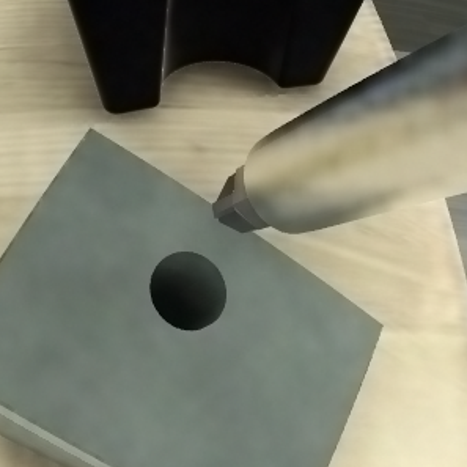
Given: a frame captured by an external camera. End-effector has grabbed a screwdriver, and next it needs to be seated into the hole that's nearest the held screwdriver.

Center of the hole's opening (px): [189, 290]
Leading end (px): [221, 212]
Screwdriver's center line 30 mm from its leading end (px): [402, 137]
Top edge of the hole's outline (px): [188, 251]
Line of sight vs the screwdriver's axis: 29 deg
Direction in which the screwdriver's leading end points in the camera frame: [-0.34, -0.01, 0.94]
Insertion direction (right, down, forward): [-0.29, 0.14, 0.95]
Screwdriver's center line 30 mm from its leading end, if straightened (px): [380, 77]
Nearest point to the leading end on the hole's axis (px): [245, 253]
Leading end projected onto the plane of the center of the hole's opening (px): [169, 257]
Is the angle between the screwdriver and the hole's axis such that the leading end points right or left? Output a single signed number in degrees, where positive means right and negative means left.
-3
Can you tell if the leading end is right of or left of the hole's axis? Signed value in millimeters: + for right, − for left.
-2.9
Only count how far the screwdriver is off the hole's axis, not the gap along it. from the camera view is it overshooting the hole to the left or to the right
to the left
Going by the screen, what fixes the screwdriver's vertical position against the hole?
Bring it lower
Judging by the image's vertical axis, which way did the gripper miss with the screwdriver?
Up
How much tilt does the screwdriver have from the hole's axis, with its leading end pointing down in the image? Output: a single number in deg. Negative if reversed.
-9
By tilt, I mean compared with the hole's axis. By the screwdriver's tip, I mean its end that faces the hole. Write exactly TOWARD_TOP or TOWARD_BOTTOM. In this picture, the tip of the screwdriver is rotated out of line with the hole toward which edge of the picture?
TOWARD_TOP
